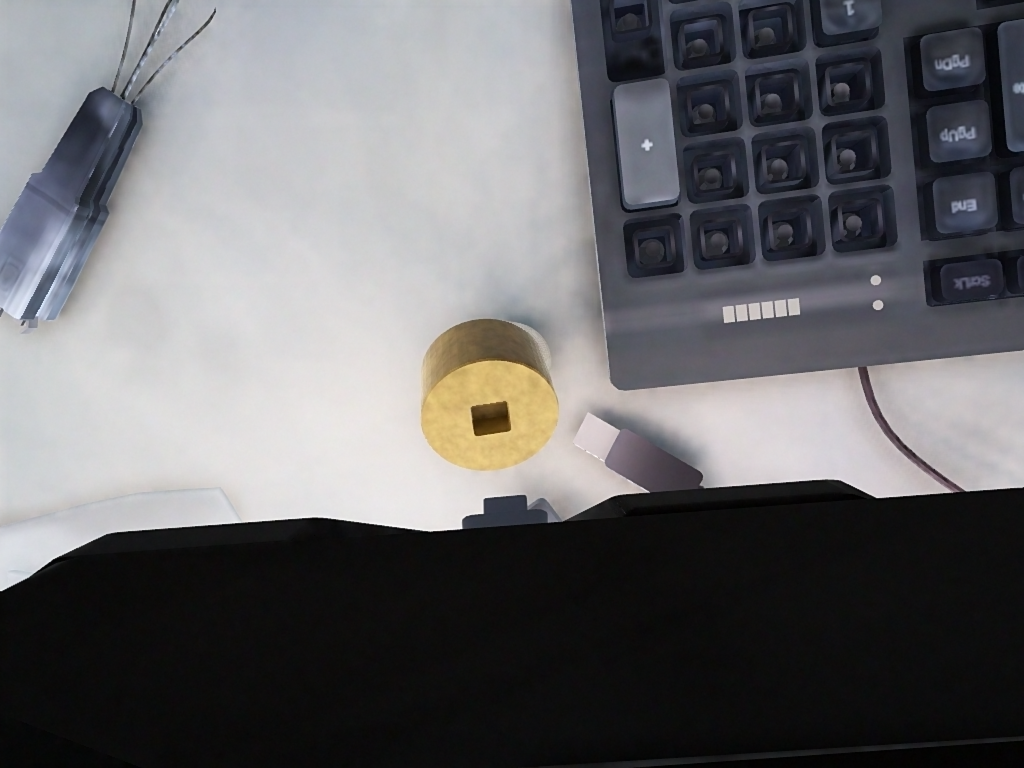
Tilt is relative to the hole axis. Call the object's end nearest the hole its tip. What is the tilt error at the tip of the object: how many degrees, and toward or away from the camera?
9° toward the camera
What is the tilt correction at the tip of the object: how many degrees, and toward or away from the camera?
9° away from the camera
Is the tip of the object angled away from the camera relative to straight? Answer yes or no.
no
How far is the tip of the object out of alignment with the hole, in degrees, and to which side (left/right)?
5 degrees, right
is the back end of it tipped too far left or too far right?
left
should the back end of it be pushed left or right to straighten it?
right
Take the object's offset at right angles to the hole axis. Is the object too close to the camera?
Yes.
